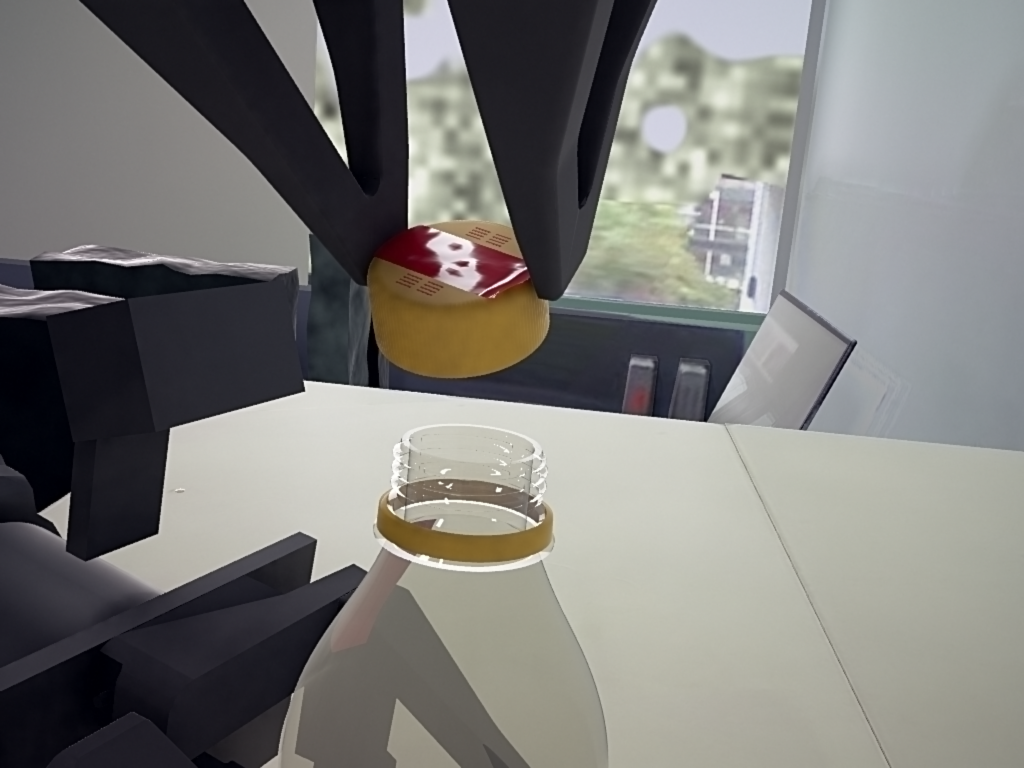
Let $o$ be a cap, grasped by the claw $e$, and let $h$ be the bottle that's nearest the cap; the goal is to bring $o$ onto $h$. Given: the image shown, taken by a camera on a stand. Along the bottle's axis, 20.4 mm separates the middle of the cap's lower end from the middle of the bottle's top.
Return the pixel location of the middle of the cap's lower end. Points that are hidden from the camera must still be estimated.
(462, 325)
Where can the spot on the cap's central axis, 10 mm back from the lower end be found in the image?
(456, 275)
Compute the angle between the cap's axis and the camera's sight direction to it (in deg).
56
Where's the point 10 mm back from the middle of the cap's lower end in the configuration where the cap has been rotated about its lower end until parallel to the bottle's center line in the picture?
(466, 266)
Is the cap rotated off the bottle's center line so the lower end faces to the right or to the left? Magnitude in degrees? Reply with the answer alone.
8° right
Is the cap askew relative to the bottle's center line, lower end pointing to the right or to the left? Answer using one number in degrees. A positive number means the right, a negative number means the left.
8
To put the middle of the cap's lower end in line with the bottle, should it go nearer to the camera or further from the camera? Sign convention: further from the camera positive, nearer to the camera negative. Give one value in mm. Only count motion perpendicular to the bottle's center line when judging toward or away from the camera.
-1
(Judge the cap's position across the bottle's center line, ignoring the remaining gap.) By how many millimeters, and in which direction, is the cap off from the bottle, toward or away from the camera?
1 mm away from the camera
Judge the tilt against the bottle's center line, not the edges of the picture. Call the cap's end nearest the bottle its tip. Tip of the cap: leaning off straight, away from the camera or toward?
Away
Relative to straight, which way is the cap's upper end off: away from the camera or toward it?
Its upper end is off toward the camera.
